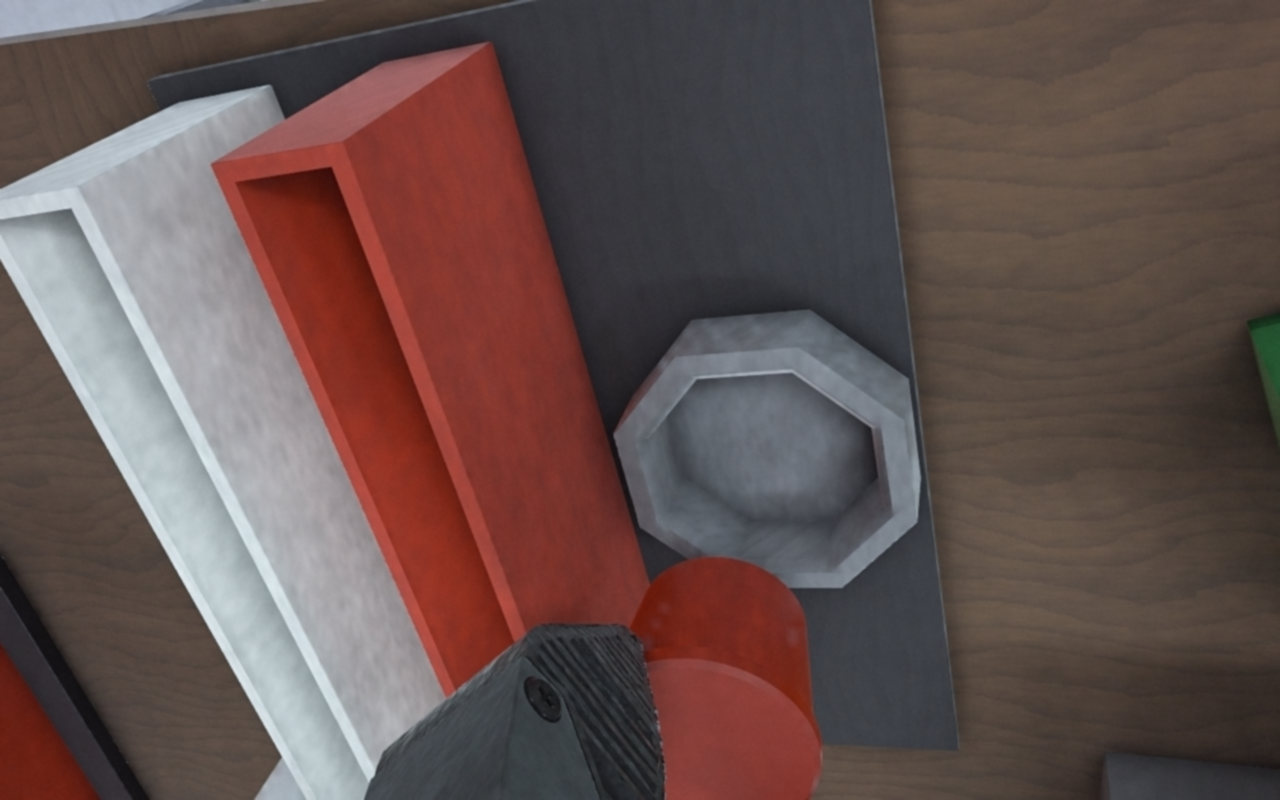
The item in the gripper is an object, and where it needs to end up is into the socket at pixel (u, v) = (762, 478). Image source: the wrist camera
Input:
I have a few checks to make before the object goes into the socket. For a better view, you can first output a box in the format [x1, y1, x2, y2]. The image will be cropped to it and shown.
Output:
[370, 60, 1090, 780]
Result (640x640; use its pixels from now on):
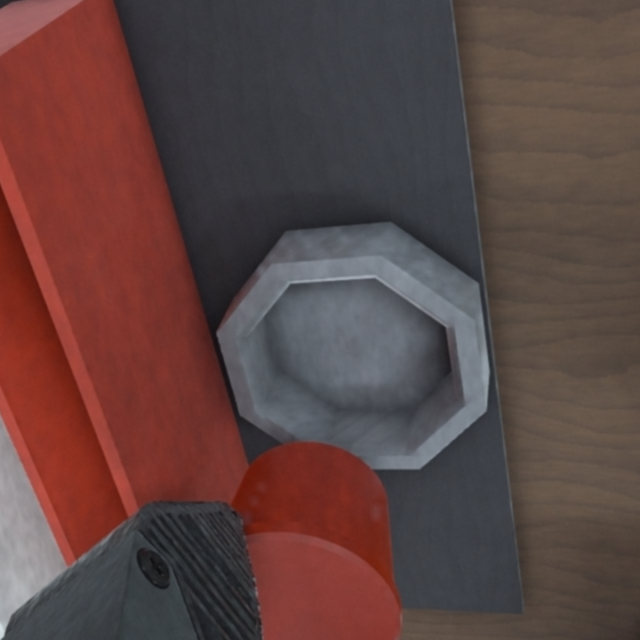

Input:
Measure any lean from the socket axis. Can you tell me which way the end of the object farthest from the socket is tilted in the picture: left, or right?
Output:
Right

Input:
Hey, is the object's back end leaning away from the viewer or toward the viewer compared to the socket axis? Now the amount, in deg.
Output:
toward, 6°

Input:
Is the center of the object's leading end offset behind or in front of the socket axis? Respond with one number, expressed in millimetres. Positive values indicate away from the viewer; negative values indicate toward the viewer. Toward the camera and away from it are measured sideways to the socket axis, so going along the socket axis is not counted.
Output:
27.9

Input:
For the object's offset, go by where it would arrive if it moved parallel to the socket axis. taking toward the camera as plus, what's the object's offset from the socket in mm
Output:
-27.9 mm

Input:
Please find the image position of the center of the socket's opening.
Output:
(348, 372)

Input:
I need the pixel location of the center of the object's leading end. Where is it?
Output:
(313, 501)

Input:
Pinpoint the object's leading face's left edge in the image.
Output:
(241, 482)

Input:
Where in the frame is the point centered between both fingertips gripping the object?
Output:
(285, 583)

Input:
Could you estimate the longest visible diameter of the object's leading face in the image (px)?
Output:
150 px

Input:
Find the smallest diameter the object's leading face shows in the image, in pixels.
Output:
116 px

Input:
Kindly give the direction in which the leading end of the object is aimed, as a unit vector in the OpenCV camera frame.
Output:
[0.19, -0.46, 0.87]

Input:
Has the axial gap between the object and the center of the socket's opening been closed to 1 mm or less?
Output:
no

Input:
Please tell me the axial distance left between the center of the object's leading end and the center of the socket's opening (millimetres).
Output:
11.3 mm

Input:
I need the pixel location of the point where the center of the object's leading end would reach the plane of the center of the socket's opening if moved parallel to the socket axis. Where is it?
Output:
(323, 466)
